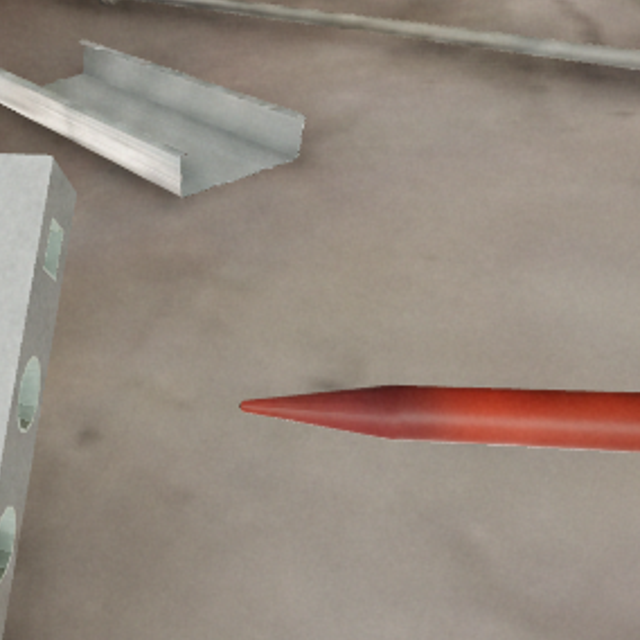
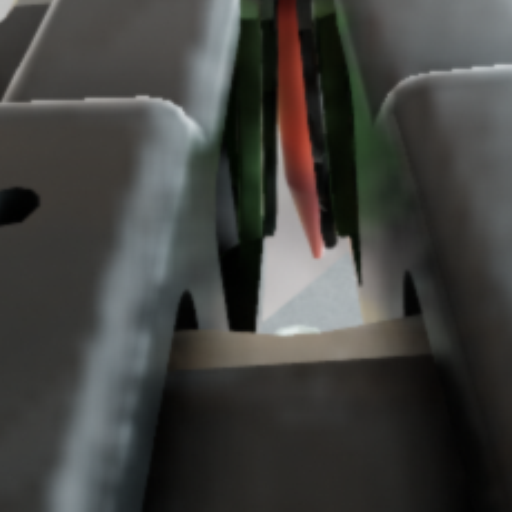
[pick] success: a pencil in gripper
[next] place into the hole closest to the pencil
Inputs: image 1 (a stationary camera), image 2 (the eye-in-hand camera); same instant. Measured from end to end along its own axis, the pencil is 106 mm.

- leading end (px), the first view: (238, 406)
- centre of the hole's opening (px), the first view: (29, 394)
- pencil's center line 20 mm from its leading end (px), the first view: (415, 413)
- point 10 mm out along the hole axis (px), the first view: (95, 405)
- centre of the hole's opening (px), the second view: (300, 355)
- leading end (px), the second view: (318, 256)
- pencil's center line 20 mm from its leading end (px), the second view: (309, 160)
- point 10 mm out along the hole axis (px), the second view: (305, 316)
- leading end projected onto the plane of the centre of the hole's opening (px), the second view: (301, 377)
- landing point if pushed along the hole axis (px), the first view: (27, 372)
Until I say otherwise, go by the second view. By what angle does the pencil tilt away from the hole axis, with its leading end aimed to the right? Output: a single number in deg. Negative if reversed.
+8
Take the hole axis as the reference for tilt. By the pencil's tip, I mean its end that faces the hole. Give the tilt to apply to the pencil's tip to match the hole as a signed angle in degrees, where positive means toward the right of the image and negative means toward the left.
-8°
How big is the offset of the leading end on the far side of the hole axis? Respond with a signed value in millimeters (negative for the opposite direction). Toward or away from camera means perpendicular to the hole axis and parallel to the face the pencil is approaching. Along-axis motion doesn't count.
-4
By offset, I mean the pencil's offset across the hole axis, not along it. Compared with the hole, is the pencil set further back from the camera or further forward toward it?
Further forward
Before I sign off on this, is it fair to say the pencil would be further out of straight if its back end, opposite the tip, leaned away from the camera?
No
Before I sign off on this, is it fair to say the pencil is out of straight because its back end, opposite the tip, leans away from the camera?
No
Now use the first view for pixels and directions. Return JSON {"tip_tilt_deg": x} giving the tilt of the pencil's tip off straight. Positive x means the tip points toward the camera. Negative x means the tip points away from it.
{"tip_tilt_deg": 5}
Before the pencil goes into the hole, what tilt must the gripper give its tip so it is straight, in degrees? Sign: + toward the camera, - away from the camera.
-5°
